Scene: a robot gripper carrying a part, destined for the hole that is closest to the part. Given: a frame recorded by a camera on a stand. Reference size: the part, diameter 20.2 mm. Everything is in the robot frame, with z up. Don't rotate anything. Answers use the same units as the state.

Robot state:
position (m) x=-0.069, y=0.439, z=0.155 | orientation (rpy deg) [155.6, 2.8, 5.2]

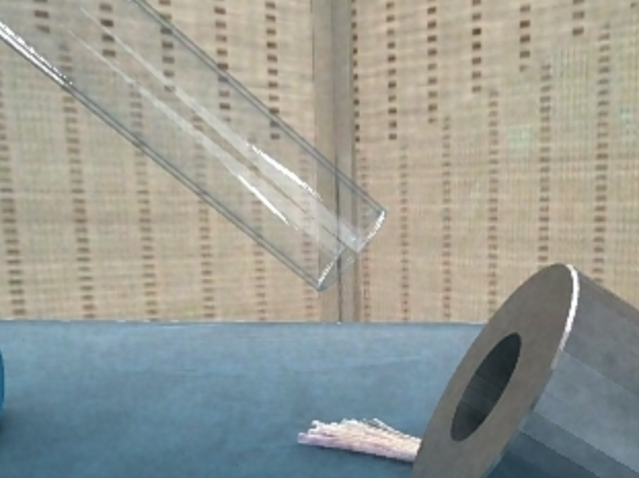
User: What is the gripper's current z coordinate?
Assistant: 0.155
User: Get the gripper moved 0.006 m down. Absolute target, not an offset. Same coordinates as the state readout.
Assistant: x=-0.069, y=0.439, z=0.149
